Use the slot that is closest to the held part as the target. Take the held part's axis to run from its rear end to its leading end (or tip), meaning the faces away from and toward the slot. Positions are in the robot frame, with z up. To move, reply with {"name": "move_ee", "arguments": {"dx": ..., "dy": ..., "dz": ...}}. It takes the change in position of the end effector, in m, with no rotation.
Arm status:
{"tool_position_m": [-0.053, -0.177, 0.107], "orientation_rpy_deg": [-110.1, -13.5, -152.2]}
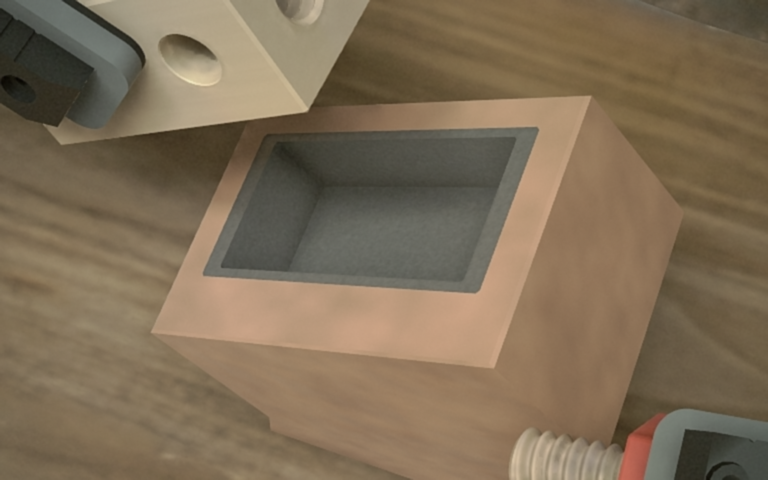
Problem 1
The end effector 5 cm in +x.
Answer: {"name": "move_ee", "arguments": {"dx": 0.050, "dy": 0.000, "dz": 0.000}}

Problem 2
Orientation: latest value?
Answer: [-110.1, -13.5, -152.2]
